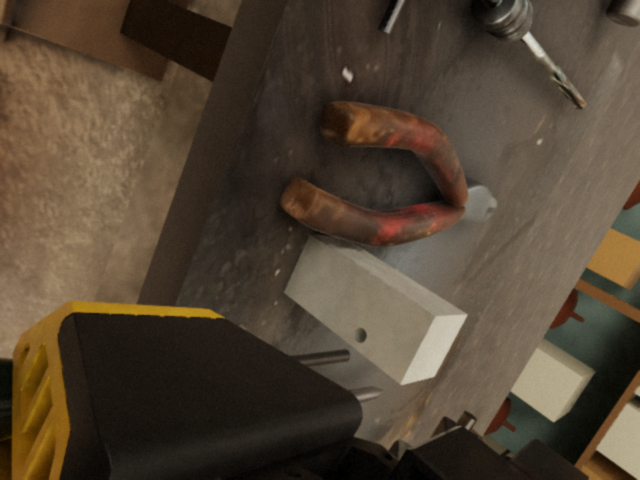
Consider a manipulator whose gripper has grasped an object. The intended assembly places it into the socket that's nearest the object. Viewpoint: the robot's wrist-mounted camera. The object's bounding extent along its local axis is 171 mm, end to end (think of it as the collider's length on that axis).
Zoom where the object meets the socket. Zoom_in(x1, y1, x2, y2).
zoom_in(300, 310, 400, 410)
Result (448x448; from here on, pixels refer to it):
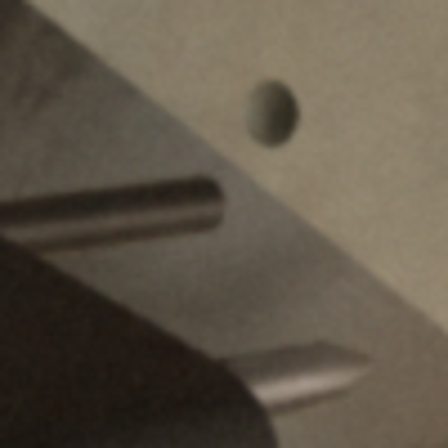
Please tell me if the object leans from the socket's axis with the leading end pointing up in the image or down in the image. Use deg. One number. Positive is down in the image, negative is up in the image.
1
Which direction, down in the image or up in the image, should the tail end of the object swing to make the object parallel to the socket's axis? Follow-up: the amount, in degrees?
down, 1°
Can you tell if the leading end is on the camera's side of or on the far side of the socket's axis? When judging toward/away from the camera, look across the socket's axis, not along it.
camera's side
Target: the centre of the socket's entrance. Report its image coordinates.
(270, 113)
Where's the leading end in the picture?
(206, 203)
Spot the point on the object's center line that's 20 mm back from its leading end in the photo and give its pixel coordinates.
(62, 217)
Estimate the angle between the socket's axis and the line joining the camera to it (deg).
34°
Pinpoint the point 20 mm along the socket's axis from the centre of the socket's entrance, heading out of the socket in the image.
(142, 125)
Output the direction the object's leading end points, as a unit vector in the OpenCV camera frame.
[0.62, 0.12, 0.78]
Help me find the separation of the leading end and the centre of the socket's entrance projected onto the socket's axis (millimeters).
14.5 mm
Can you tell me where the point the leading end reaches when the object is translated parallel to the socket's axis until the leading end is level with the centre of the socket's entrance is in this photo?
(297, 190)
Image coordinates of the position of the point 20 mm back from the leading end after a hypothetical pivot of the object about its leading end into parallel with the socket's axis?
(63, 223)
